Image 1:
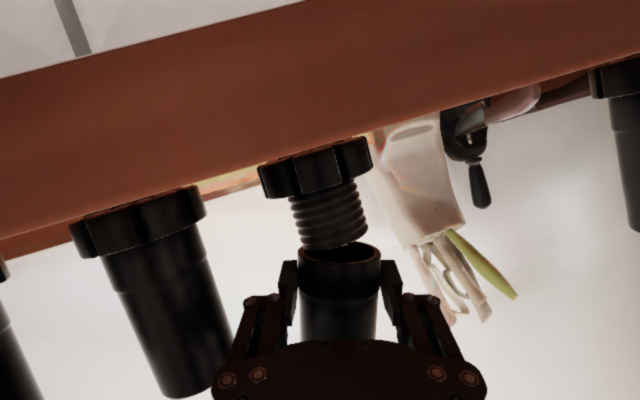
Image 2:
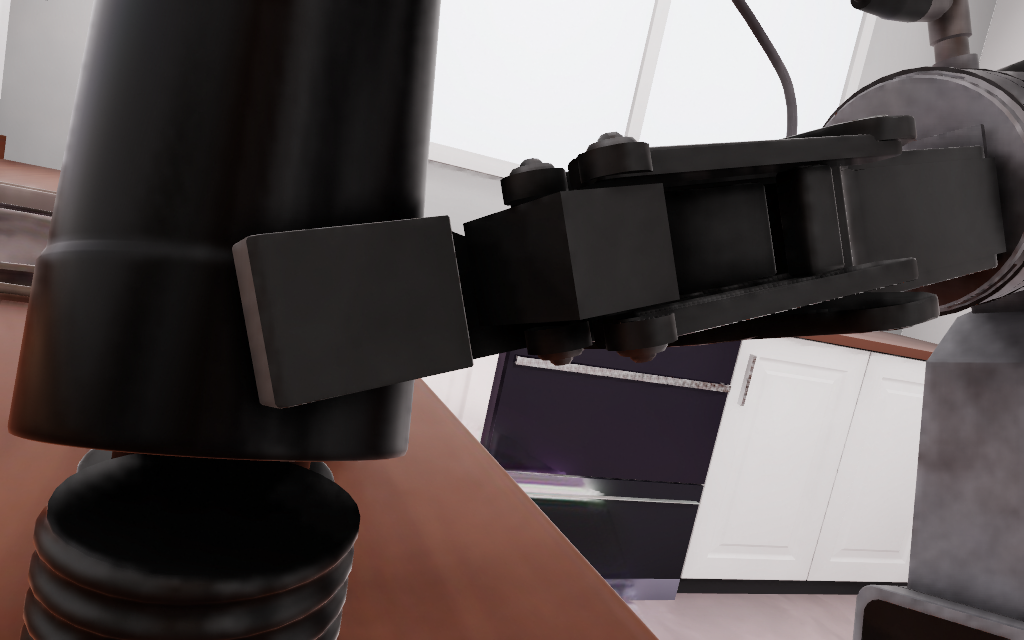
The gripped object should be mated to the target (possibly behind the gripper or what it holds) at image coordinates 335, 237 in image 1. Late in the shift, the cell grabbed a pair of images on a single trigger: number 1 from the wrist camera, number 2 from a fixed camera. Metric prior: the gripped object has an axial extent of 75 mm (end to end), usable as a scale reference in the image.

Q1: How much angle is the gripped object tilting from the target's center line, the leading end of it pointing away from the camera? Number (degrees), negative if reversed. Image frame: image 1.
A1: 0
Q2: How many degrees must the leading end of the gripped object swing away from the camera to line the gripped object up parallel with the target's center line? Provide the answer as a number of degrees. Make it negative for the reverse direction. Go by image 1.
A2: 0
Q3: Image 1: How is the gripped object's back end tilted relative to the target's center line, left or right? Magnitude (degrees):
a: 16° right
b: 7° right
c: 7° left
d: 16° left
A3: d
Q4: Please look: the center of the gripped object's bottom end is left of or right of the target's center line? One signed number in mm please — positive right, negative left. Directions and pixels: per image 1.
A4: 0.0
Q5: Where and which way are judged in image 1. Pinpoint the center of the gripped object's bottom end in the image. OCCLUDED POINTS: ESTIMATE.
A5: (339, 250)
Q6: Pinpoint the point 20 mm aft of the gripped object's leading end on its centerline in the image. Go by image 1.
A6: (338, 286)
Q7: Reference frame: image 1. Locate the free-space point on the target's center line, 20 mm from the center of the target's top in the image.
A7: (345, 272)
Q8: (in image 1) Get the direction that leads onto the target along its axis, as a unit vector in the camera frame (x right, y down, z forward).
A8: [-0.28, -0.95, -0.17]
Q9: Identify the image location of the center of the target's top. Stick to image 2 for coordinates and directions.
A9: (214, 502)
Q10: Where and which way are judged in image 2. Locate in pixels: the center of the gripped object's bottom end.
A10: (225, 443)
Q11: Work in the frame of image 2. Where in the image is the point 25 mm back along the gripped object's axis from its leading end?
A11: (252, 239)
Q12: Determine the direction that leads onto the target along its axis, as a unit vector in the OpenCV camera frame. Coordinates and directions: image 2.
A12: [-0.21, 0.97, 0.13]
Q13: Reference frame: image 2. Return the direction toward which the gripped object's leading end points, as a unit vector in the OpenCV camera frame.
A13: [-0.08, 0.99, -0.13]
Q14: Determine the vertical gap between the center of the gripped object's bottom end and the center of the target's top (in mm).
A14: 7.6 mm
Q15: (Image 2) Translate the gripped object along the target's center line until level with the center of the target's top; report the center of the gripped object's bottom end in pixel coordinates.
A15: (215, 502)
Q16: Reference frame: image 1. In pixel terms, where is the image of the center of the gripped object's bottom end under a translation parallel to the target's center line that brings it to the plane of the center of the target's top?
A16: (335, 237)
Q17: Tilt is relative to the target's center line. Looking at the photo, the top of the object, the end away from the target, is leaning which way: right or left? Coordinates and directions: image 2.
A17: left
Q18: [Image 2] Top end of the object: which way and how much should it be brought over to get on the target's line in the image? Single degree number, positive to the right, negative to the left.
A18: 2°
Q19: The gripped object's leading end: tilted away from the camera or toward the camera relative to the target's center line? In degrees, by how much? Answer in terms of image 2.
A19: toward, 16°
